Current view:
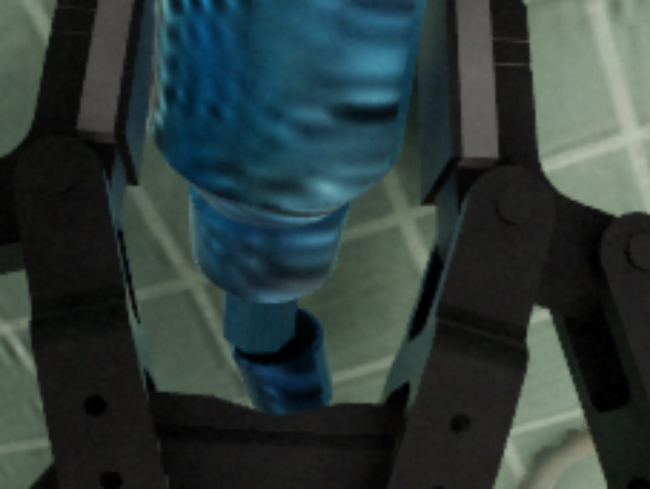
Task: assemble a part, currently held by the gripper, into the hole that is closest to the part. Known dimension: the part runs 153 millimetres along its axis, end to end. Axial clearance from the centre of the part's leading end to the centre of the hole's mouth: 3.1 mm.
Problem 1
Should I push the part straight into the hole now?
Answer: Not yet. Swing the part's rear end 14° left and 9° away from the camera, pivoting on its leading end. Move the part 2.9 mm right. Then guide it straight in.
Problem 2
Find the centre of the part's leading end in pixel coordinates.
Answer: (257, 326)
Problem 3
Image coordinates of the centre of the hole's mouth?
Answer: (275, 335)
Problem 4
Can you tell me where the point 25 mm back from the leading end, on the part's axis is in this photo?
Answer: (266, 237)
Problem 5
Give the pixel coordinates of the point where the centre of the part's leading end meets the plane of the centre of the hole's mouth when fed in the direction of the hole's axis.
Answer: (260, 337)
